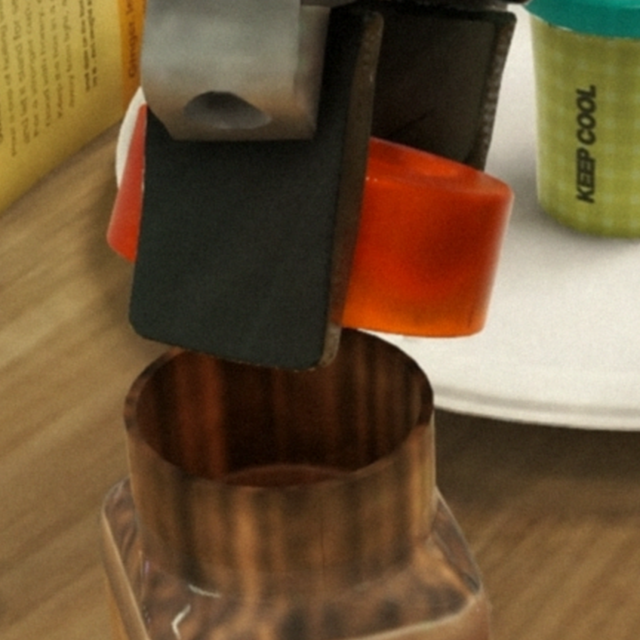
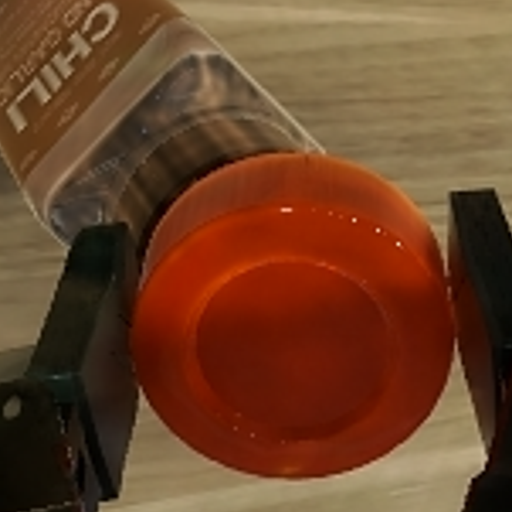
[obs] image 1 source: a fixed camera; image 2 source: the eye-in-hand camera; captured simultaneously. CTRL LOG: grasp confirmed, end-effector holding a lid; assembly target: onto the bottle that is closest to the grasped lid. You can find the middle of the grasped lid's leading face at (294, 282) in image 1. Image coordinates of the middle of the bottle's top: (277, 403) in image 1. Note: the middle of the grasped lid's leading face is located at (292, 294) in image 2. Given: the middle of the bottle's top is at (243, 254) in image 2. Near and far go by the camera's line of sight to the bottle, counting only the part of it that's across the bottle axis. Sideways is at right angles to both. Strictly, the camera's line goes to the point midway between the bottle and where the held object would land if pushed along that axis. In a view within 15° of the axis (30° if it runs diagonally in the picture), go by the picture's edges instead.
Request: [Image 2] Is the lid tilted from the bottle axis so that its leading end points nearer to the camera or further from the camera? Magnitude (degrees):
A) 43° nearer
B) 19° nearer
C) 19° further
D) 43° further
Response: C
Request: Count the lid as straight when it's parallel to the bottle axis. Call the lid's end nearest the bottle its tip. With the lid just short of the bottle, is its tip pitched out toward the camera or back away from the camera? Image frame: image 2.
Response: Back away from the camera
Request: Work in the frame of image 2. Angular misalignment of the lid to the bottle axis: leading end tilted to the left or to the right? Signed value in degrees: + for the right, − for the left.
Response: +19
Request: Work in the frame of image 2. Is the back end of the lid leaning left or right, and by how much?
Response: Left, 19°
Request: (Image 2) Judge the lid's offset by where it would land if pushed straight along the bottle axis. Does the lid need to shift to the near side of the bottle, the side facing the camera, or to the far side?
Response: far
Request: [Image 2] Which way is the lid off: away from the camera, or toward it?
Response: toward
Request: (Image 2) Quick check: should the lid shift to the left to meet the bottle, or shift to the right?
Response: It should shift to the left.
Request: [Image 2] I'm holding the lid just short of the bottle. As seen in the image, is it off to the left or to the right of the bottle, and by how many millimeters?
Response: To the right, 2.0 mm
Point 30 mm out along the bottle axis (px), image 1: (264, 181)
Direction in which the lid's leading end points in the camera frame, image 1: [-0.22, 0.94, 0.27]
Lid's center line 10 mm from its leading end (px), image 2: (291, 329)
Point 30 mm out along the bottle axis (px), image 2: (328, 359)
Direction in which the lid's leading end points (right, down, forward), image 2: [0.07, -0.50, 0.87]
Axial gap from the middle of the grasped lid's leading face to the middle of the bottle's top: 17.7 mm
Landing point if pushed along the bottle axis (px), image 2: (244, 236)
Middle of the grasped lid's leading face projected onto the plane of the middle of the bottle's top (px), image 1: (301, 410)
